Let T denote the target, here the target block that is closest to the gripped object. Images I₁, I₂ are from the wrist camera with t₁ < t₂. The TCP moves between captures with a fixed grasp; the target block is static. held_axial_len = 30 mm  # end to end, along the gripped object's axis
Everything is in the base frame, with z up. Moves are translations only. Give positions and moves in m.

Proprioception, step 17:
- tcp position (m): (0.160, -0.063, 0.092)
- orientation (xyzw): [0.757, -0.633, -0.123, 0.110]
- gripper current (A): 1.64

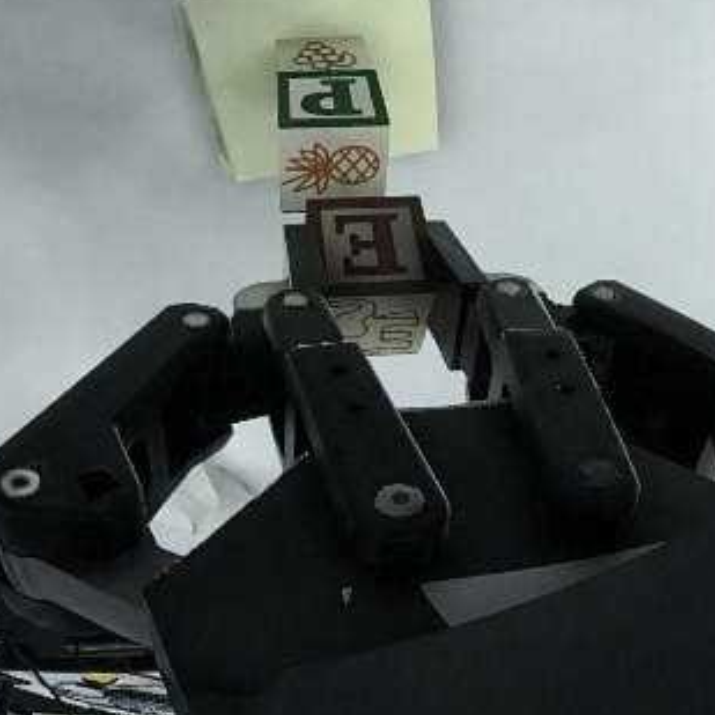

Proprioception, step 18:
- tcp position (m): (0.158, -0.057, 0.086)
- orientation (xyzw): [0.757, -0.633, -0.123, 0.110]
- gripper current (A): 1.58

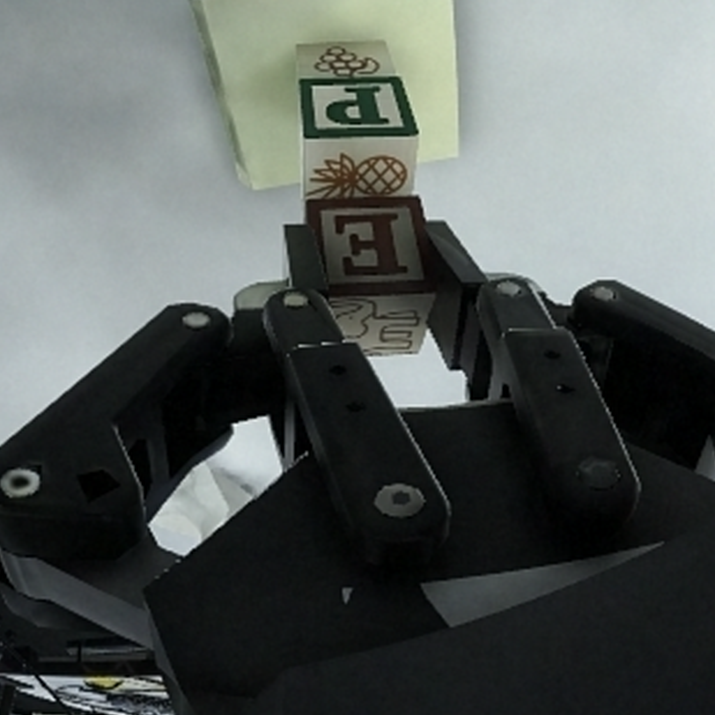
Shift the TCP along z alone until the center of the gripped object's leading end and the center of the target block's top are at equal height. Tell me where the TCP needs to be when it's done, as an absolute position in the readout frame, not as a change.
(0.158, -0.057, 0.081)
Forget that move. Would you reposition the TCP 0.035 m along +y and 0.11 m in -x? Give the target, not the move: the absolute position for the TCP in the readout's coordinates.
(0.048, -0.022, 0.086)
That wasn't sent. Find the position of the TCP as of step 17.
(0.160, -0.063, 0.092)
